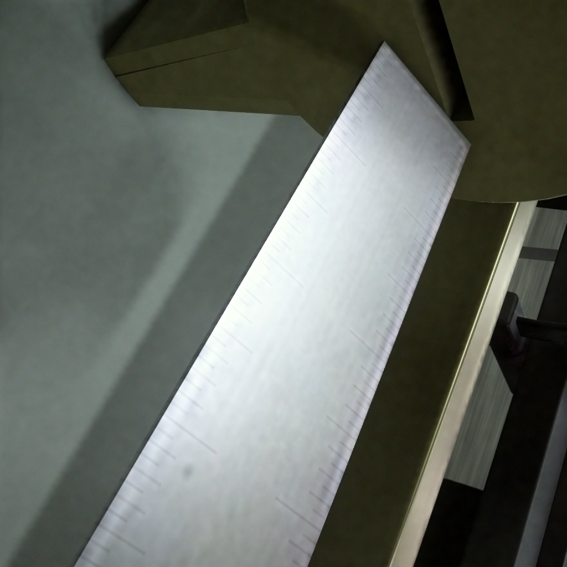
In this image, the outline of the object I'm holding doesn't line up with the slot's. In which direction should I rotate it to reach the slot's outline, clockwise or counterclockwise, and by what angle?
Clockwise, 25.2°.

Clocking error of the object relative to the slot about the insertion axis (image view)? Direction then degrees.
CCW 25.2 deg

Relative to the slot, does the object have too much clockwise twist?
No.

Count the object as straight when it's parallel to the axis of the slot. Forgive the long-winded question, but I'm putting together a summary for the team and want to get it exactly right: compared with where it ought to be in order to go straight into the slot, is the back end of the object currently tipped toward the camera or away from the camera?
Toward

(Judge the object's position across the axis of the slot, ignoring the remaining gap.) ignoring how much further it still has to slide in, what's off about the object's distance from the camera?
it's too far
